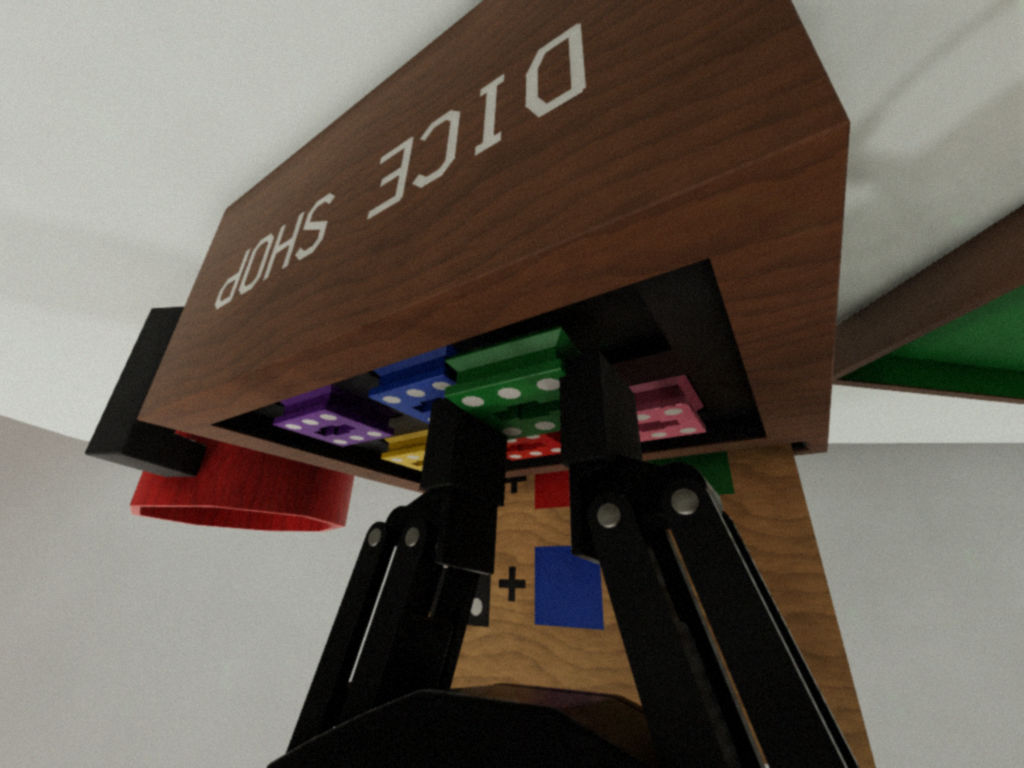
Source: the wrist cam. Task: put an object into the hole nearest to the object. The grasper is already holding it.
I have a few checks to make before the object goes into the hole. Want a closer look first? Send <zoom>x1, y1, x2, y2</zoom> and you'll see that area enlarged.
<zoom>260, 50, 810, 600</zoom>
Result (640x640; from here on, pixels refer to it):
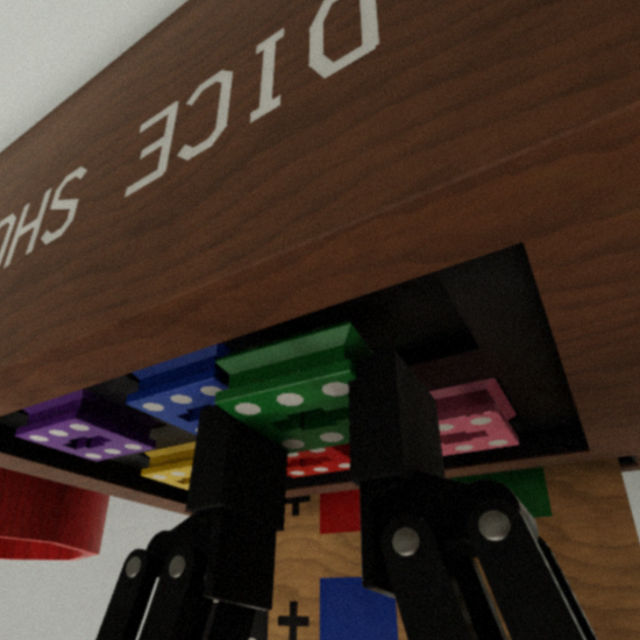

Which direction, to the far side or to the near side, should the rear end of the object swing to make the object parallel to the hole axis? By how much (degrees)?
far side, 4 degrees

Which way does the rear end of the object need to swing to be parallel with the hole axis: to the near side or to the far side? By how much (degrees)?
far side, 4 degrees

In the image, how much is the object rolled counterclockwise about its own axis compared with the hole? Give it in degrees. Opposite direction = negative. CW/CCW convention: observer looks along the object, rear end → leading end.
-4

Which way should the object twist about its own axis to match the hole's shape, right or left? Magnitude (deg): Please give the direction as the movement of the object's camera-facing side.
left, 4 degrees

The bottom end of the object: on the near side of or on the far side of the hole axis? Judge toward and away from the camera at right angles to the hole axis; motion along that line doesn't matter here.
far side

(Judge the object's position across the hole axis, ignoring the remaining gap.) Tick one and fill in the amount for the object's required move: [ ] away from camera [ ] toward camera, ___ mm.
Toward camera, 2.8 mm

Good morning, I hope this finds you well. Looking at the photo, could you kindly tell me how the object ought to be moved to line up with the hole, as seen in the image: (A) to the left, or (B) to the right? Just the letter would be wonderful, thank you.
B

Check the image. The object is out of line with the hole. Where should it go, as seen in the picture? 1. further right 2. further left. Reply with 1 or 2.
1

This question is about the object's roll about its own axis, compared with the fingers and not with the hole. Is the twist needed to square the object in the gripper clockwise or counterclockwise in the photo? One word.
counterclockwise

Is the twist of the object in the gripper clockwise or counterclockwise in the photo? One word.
clockwise

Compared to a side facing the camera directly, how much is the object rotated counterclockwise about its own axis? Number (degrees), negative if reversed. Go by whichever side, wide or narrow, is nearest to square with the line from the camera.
27

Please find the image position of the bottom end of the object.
(313, 367)

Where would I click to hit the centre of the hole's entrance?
(383, 335)

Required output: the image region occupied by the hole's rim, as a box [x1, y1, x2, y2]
[277, 267, 481, 380]

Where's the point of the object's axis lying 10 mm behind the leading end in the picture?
(312, 414)

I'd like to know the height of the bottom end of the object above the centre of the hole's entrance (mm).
4.8 mm

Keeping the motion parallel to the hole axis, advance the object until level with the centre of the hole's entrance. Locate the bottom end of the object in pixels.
(313, 345)
